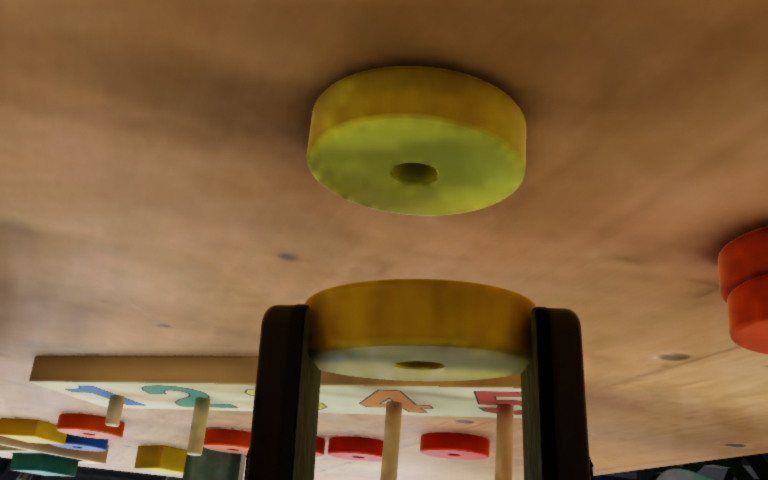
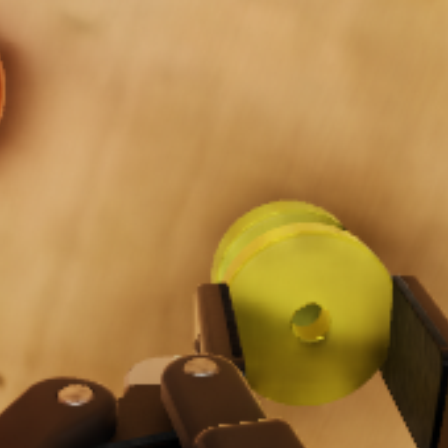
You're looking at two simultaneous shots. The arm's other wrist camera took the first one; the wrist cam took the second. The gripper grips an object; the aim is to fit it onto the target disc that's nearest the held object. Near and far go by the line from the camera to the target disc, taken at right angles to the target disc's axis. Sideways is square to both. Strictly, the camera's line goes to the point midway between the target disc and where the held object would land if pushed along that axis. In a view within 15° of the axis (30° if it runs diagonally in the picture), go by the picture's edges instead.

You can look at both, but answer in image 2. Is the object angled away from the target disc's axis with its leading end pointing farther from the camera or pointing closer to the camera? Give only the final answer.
farther
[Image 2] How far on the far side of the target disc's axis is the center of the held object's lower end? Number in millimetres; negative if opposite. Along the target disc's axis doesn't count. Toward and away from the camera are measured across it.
-3.6
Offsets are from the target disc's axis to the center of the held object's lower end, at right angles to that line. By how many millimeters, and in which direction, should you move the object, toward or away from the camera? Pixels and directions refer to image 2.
3.6 mm away from the camera
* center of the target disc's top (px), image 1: (414, 174)
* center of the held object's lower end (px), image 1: (420, 306)
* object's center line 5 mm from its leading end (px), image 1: (419, 338)
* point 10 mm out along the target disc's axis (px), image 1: (410, 230)
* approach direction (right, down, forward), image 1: [0.08, -0.93, 0.37]
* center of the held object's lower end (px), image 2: (303, 308)
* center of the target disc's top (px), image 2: (292, 284)
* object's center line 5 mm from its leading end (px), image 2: (307, 316)
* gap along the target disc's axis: 21.7 mm
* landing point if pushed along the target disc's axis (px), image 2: (283, 273)
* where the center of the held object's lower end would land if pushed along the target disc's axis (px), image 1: (428, 182)
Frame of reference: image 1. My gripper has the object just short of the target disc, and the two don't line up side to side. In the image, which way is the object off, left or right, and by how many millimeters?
Right, 2.4 mm
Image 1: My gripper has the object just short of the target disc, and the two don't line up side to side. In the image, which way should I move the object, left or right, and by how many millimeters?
Left, 2.4 mm
